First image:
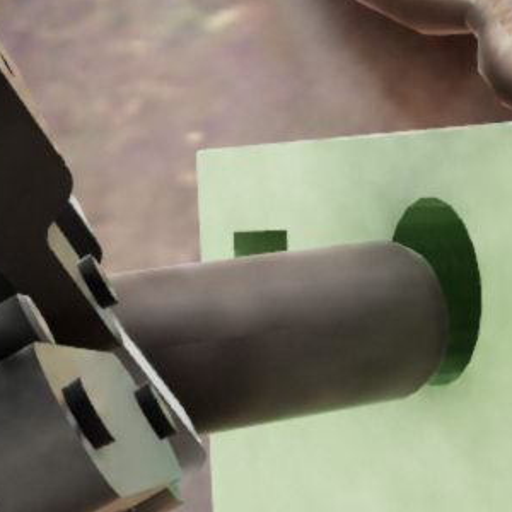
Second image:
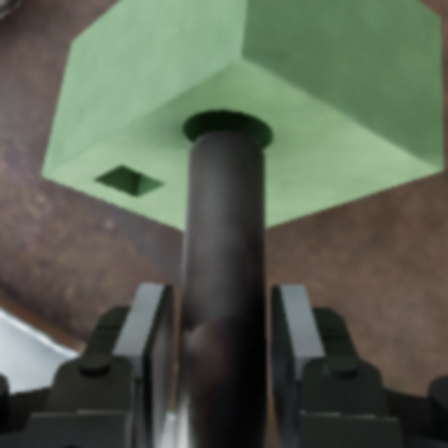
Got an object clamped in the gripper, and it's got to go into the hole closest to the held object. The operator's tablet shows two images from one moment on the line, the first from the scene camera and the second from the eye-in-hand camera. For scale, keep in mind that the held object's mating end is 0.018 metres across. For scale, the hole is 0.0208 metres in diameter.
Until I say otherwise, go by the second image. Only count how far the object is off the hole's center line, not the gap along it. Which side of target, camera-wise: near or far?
Far.
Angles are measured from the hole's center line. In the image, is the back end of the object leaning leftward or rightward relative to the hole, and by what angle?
Rightward, 5°
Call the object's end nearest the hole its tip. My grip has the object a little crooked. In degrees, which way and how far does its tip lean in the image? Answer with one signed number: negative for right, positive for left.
5°
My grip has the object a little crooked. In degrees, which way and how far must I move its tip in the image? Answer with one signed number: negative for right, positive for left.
-5°
